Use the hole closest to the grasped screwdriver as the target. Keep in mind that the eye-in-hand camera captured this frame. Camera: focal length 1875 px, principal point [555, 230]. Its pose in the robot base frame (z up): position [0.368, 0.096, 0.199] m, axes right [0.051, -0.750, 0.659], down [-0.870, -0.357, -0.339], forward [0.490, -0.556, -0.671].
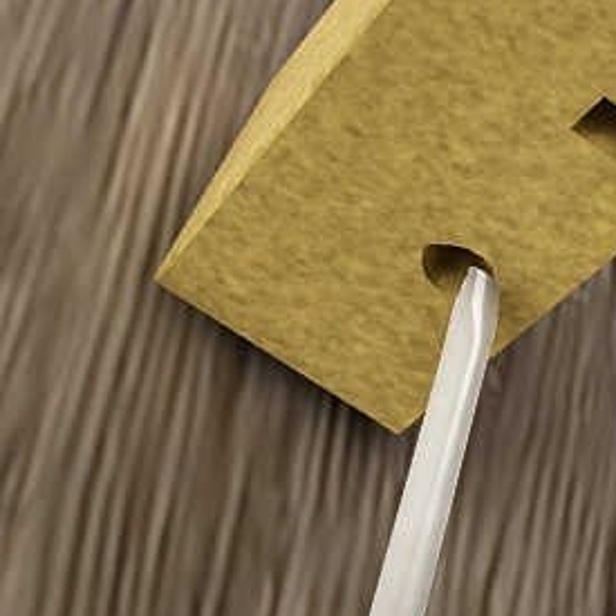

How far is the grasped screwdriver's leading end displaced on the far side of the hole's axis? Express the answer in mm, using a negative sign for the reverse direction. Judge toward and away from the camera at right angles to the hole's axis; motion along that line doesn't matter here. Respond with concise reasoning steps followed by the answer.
Leading end at [485, 277], hole at [458, 272]
Gap along the axis ≈ 0.8 mm
Pushed straight in, it lands at [487, 273]
Its miss has a component of 11.4 px nearer to the camera
Scale that way ≈ 5.23 px/mm
Offset = 11.4 / 5.23 = 2.2 mm
=> -2.2
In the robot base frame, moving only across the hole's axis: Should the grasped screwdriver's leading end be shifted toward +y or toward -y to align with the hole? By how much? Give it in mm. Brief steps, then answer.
Move to the right ≈ -3.1 mm, along [-0.29, -0.85, 0.44]
Move further from the camera ≈ 2.2 mm, along [-0.14, -0.42, -0.90]
y: -3.1 × -0.85 + 2.2 × -0.42 = 1.7 mm
=> +y, 1.7 mm
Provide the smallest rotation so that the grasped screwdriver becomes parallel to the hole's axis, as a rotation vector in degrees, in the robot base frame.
[-4, -12, -1]
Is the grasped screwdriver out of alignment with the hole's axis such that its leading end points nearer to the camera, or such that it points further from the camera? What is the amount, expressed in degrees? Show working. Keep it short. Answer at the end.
If it were straight, the grasped screwdriver would be seen about 52° from end-on
It's seen about 42° from end-on
Its back end leans 52 - 42 = 10° nearer to the camera, so its leading end points further from the camera
=> further, 10°
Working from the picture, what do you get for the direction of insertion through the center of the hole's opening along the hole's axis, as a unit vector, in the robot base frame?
[0.94, -0.33, 0.00]
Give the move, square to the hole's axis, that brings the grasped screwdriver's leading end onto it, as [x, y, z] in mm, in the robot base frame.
[0.6, 1.7, -3.3]
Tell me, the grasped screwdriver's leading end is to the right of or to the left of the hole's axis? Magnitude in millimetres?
right, 3.1 mm
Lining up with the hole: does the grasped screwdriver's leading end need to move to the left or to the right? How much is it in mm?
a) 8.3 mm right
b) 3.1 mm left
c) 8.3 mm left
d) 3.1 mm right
b
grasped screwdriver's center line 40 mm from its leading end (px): [418, 533]
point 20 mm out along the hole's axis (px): [399, 402]
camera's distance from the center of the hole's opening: 22.2 cm
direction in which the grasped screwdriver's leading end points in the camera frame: [0.14, -0.62, 0.77]
